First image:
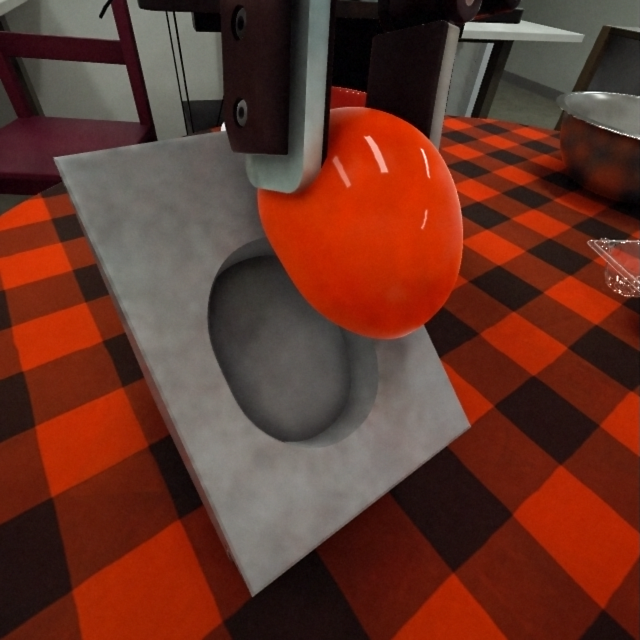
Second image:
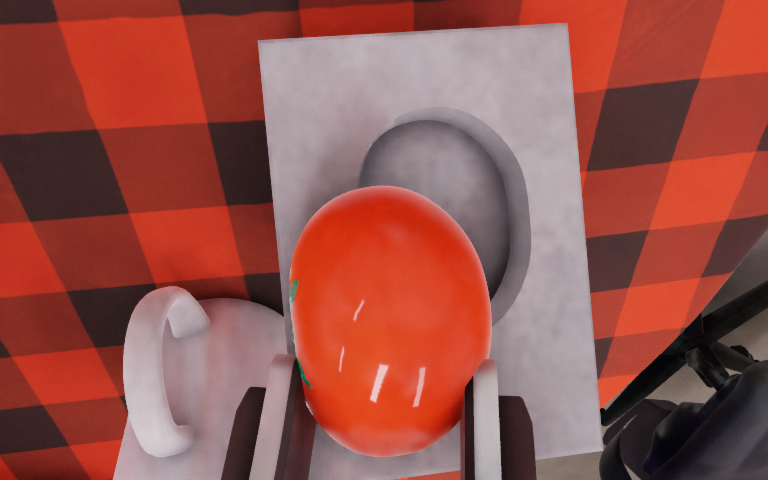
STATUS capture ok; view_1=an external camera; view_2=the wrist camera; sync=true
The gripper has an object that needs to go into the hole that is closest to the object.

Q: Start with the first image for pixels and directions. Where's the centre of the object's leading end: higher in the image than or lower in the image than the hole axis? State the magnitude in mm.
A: higher, 25.8 mm

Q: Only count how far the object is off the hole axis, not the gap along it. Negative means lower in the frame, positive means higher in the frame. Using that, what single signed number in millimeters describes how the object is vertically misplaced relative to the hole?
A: +25.8 mm

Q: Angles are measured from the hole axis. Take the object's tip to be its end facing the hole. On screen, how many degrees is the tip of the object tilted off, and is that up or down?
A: 9°, down

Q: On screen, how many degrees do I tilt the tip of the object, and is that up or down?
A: 9°, up

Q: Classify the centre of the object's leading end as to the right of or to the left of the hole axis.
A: right
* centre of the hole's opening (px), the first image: [298, 339]
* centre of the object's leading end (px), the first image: [348, 236]
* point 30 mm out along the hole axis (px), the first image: [348, 318]
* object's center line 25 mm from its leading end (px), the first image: [401, 172]
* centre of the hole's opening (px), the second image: [444, 225]
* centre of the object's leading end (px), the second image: [388, 315]
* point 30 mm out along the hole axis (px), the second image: [474, 223]
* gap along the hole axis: 16.8 mm
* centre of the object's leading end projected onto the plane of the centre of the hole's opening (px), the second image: [381, 306]
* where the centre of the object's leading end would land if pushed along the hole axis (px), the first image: [323, 257]
